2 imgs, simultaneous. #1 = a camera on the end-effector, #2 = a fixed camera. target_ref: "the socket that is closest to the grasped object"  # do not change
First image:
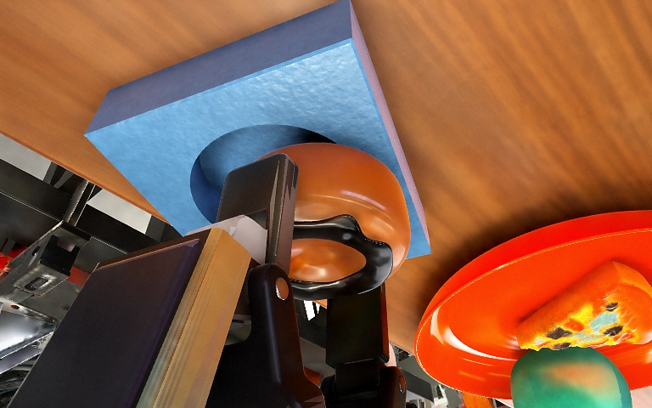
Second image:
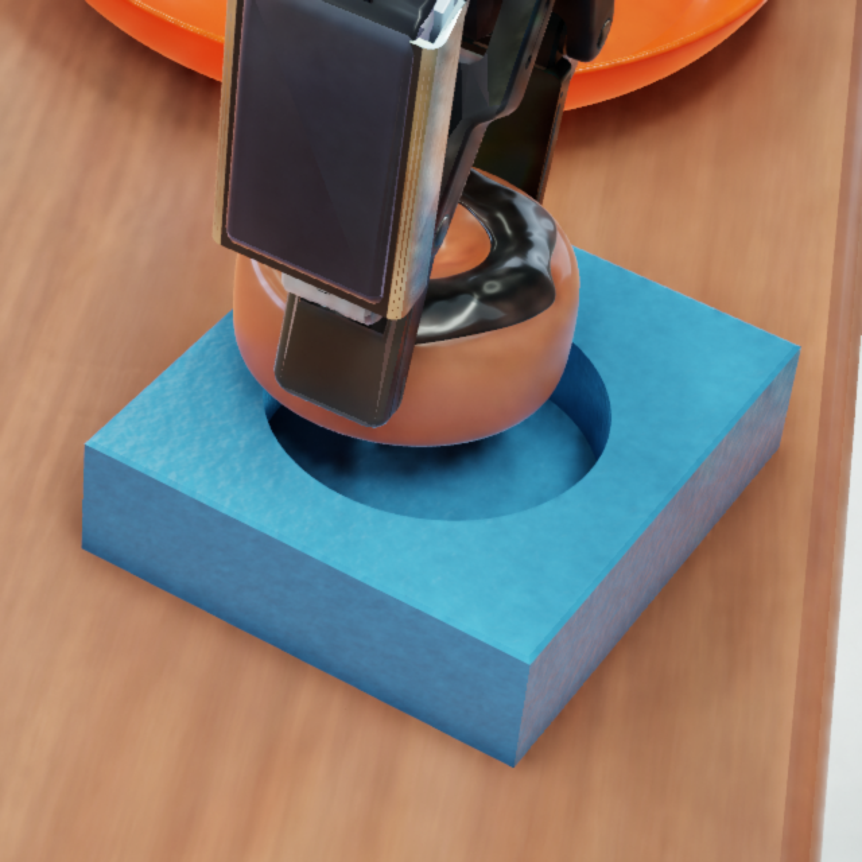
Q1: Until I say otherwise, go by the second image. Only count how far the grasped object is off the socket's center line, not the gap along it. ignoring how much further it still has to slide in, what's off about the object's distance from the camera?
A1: it's too far

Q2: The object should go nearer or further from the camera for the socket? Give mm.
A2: Nearer, 11 mm.

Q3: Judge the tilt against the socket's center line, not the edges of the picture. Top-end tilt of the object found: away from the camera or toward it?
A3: The top end is tilted 3° away from the camera.

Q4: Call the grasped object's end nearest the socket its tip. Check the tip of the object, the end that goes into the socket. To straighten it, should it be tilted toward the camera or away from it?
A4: Away from it

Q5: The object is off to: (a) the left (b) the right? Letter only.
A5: a

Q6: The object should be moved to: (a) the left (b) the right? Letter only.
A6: b

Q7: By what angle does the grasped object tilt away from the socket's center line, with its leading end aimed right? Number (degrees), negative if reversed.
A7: -1

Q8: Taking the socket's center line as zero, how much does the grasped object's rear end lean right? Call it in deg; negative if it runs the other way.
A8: +1
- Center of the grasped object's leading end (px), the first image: (317, 201)
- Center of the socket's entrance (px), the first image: (278, 195)
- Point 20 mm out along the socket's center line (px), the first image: (274, 239)
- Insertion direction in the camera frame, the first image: [0.00, -0.73, 0.68]
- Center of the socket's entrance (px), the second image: (437, 400)
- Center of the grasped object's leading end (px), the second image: (398, 348)
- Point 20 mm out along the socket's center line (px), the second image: (448, 312)
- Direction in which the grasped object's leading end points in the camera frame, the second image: [-0.12, 0.78, 0.62]
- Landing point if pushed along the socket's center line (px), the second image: (398, 355)
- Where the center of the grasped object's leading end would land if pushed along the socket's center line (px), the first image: (317, 197)
